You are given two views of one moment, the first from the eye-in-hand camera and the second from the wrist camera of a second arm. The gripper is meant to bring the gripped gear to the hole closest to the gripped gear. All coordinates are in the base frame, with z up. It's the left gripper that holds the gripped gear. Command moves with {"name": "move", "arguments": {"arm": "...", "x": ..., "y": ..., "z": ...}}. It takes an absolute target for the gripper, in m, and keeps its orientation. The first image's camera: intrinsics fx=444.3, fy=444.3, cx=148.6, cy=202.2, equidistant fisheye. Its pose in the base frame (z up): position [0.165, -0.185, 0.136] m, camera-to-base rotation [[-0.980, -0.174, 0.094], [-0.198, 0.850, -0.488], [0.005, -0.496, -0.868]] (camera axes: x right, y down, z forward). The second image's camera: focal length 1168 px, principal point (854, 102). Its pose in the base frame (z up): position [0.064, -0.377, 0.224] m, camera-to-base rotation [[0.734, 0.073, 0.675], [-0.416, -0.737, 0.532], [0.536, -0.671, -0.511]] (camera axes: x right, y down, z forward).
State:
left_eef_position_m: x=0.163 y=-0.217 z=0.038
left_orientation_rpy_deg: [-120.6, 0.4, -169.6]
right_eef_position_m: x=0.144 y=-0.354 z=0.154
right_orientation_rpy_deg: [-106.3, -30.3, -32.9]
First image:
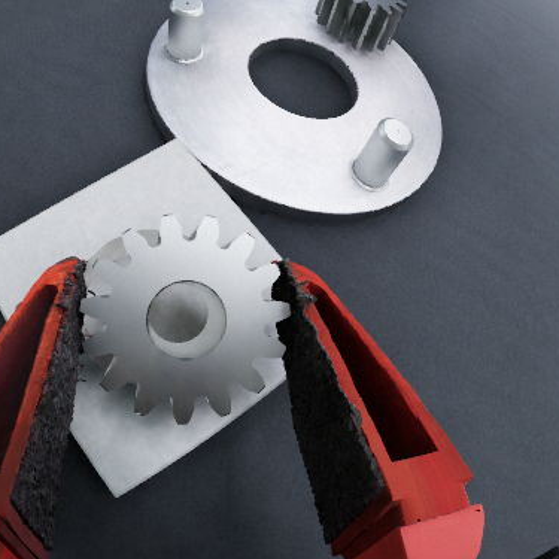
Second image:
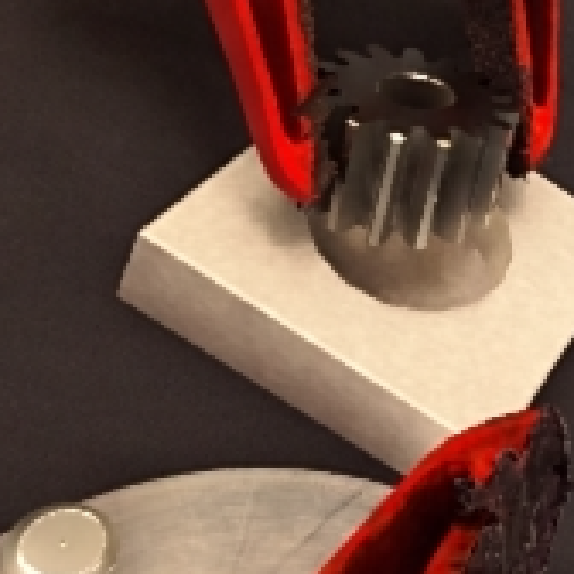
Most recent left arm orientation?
[-120.6, 0.4, -169.6]
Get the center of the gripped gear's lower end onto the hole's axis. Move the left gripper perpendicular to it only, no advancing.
{"name": "move", "arguments": {"arm": "left", "x": 0.169, "y": -0.220, "z": 0.038}}
